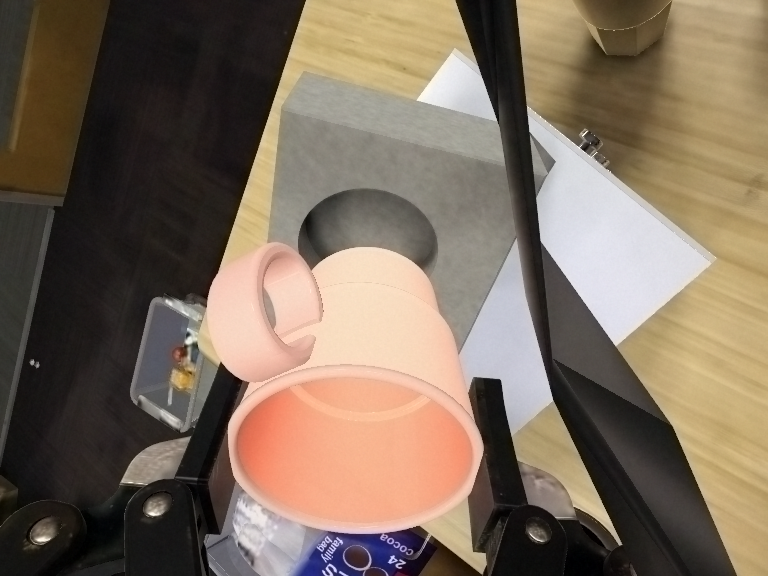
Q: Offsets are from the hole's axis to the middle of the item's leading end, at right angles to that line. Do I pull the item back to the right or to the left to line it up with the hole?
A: left
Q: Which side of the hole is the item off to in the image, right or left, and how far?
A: Right, 2.6 mm
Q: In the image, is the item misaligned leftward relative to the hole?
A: No
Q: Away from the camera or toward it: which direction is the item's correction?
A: Toward the camera.
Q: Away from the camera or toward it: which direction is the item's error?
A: Away from the camera.
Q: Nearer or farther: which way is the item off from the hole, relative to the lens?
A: Farther
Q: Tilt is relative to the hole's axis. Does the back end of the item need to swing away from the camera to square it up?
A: Yes
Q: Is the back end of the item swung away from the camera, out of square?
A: No
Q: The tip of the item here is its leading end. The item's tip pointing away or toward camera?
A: away
